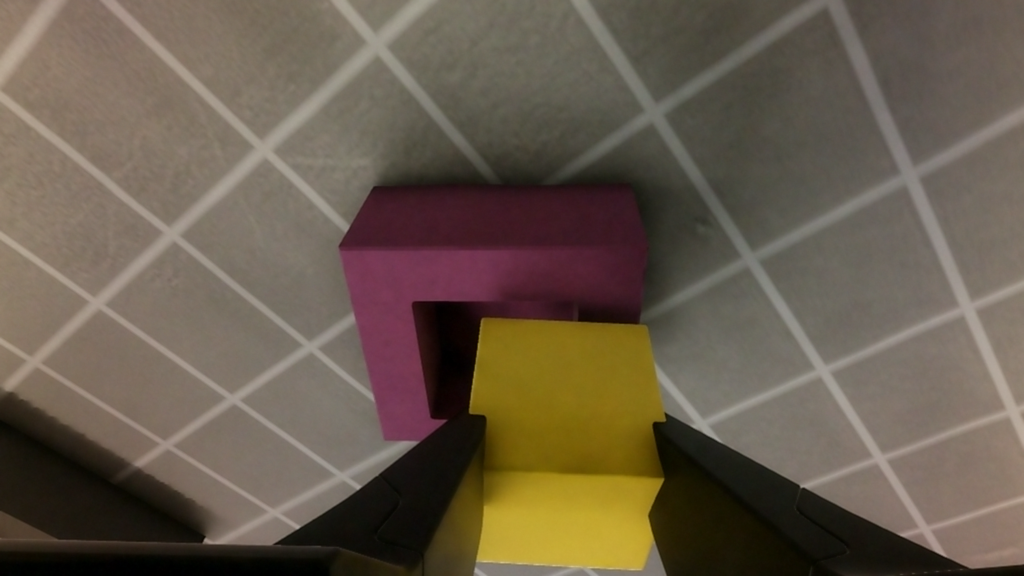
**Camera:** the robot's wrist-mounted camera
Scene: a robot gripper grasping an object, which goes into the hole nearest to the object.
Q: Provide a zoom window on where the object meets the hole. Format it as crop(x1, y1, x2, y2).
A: crop(300, 56, 820, 576)
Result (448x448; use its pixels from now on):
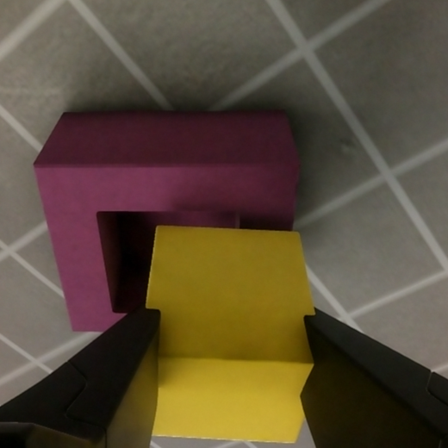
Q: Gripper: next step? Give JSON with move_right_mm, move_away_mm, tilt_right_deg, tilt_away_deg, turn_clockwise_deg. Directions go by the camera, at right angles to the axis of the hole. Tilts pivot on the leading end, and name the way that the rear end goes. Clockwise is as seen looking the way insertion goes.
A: {"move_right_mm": -13.8, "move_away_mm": 1.2, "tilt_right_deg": 0, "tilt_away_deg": -6, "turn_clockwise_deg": -3}
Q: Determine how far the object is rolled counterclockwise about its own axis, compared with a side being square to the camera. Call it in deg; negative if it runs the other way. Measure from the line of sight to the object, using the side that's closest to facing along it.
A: -5
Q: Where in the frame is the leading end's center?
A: (223, 275)
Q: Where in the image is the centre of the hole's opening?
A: (171, 266)
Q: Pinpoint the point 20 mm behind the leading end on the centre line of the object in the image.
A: (225, 342)
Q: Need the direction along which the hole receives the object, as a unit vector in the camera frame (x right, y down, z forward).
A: [0.05, -0.57, 0.82]
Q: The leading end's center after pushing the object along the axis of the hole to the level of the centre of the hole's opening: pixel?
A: (223, 265)
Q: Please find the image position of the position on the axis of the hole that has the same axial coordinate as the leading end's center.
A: (170, 276)
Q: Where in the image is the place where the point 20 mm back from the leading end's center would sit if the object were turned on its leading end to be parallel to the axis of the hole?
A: (225, 337)
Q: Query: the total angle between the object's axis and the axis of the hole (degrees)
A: 6
